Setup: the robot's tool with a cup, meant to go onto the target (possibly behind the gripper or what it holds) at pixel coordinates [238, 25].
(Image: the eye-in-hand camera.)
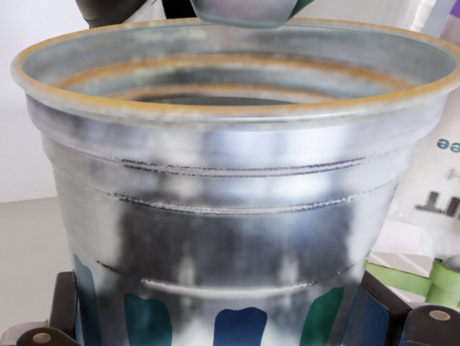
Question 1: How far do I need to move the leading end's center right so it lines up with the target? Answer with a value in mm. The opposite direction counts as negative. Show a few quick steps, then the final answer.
Leading end at (224, 46), target at (238, 25)
Gap along the axis ≈ 5.5 mm
Pushed straight on, it lands at (229, 19)
Its miss has a component of 10.0 px left
Scale that way ≈ 4.73 px/mm
Offset = 10.0 / 4.73 = 2.1 mm
=> 2.1
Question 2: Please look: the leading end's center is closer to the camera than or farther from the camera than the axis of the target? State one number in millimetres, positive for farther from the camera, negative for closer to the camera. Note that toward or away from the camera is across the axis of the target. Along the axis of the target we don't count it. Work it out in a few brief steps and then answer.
Leading end at (224, 46), target at (238, 25)
Gap along the axis ≈ 5.5 mm
Pushed straight on, it lands at (229, 19)
Its miss has a component of 4.8 px farther from the camera
Scale that way ≈ 0.76 px/mm
Offset = 4.8 / 0.76 = 6.3 mm
=> 6.3
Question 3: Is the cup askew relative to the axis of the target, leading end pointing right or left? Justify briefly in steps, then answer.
Leading end at (224, 46)
50 mm back along its center line: (210, 239)
If it were straight, that would be at (189, 236)
The difference has a component of 20.7 px right
At about 3.66 px/mm, that's 20.7 / 3.66 = 5.7 mm
Its back end leans asin(5.7 / 50) = 7° that way, so its leading end points left
=> left
